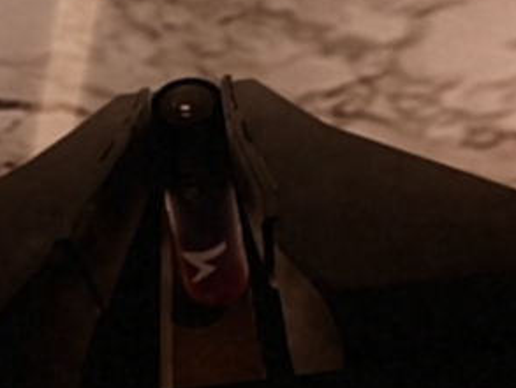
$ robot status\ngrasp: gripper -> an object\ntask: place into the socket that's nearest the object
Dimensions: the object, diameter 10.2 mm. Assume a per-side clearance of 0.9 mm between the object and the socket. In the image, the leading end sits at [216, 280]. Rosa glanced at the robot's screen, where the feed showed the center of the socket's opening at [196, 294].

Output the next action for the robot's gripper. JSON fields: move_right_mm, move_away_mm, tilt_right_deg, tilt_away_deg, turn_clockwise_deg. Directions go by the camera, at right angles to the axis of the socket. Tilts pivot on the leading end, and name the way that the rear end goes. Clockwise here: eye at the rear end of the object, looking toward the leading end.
{"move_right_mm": -3.7, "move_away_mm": 2.0, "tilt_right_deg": -1, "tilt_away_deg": 1, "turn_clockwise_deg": 0}
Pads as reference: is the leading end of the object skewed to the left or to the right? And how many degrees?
0°
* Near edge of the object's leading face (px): [222, 308]
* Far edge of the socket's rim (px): [190, 265]
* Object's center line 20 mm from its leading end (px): [204, 208]
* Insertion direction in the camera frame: [0.09, 0.72, 0.69]
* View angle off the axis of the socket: 31°
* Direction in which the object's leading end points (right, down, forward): [0.07, 0.71, 0.70]
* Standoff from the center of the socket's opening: 6.1 mm
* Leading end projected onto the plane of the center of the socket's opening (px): [219, 300]
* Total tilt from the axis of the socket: 1°
